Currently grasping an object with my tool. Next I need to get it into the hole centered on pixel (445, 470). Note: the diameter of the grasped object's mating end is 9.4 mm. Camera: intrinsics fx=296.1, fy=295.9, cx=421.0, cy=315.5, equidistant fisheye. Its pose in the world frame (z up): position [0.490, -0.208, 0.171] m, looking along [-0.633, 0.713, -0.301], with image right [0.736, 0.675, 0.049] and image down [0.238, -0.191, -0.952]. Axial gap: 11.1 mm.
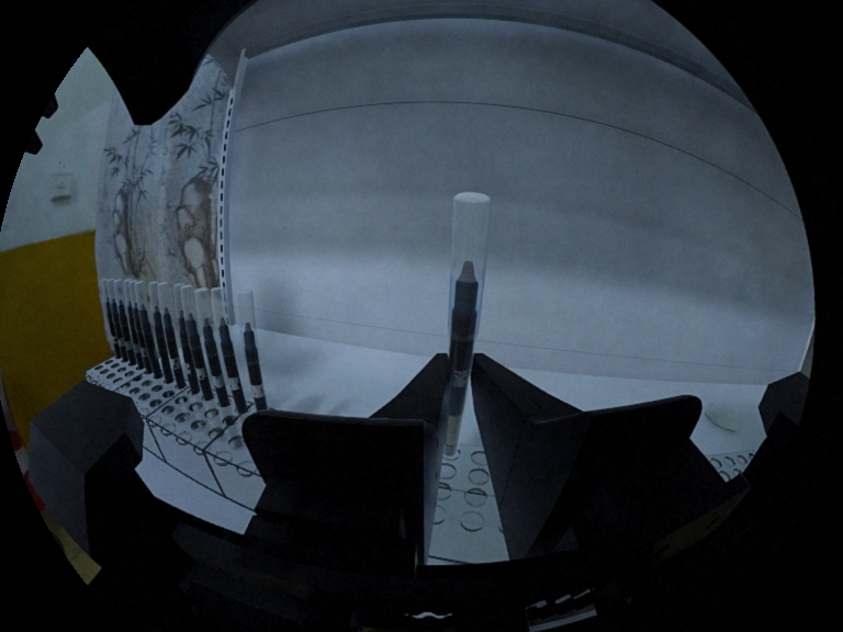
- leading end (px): x=449, y=449
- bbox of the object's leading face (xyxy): [440, 442, 458, 457]
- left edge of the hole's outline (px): x=435, y=468
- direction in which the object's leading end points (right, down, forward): [0.02, 0.79, 0.61]
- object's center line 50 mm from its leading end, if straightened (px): x=459, y=371
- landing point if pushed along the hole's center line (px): x=447, y=463
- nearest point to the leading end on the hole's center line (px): x=447, y=456

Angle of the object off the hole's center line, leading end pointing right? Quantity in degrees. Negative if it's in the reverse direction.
0

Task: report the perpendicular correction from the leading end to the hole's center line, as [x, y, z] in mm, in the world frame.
[2.8, -5.1, 0.0]

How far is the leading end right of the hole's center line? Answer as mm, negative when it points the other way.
0.4

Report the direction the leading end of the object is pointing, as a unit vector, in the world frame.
[-0.18, 0.30, -0.94]

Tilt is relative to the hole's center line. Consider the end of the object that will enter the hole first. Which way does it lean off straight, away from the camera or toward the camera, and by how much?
Away from the camera, 20°

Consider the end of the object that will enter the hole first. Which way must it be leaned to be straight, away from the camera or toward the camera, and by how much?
Toward the camera, 20°

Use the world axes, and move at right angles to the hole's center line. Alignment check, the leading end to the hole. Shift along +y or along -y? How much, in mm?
-y, 5.1 mm

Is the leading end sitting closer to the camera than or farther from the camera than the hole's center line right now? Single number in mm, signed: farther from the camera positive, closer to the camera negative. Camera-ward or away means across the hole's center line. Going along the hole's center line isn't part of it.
5.9

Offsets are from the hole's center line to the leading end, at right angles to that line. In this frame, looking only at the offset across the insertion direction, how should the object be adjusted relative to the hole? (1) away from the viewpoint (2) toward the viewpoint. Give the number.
2
